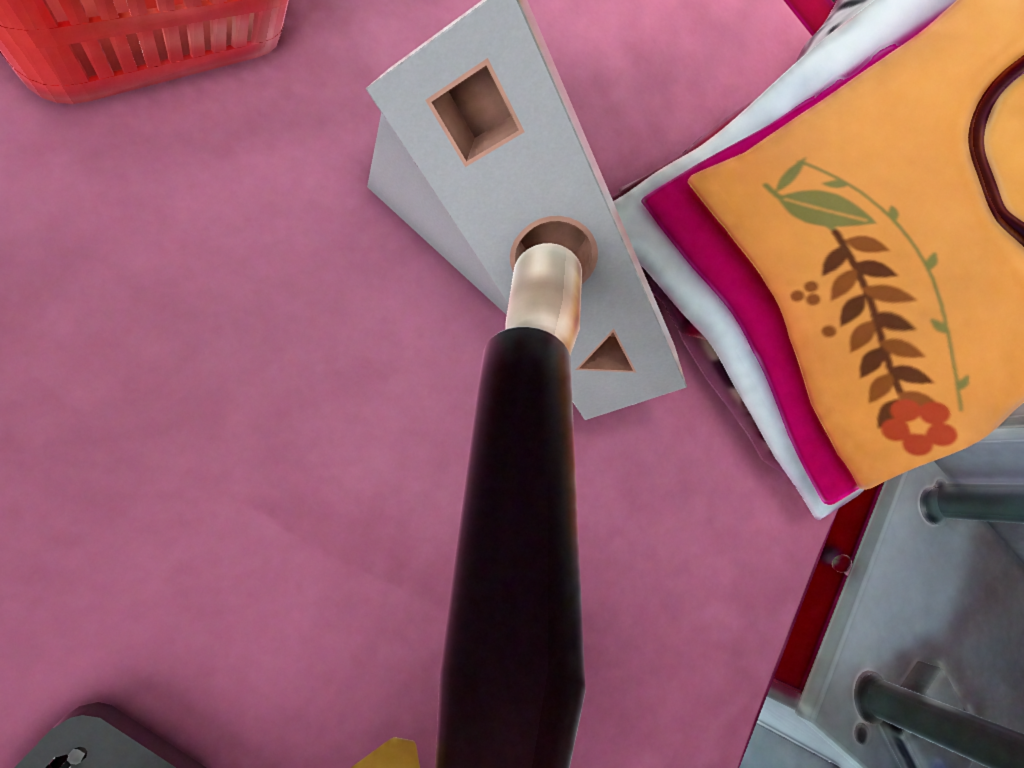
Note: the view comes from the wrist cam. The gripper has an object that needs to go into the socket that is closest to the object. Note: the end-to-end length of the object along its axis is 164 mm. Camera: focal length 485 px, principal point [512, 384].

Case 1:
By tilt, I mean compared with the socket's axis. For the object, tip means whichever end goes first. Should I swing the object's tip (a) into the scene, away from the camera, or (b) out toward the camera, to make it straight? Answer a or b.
a
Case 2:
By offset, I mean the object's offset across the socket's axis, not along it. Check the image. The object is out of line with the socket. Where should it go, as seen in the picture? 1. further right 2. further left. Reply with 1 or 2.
1
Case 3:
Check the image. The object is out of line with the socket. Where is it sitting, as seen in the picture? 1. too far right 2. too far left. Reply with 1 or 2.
2
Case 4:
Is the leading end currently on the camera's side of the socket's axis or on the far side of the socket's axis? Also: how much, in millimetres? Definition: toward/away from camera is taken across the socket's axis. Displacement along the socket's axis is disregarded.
3.2 mm to the camera's side
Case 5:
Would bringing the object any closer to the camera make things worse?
Yes
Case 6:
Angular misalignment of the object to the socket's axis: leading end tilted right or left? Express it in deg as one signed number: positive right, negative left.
0
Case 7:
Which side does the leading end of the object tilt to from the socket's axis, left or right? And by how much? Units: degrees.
0 degrees
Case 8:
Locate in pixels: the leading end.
[547, 271]
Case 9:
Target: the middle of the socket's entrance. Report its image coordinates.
[553, 257]
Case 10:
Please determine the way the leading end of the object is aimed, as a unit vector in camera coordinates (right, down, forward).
[0.06, -0.70, 0.71]
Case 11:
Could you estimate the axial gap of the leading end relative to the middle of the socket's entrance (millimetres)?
15.7
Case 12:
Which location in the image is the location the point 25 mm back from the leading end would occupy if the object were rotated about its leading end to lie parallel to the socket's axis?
[547, 313]
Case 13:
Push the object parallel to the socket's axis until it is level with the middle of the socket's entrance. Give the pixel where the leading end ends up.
[547, 250]
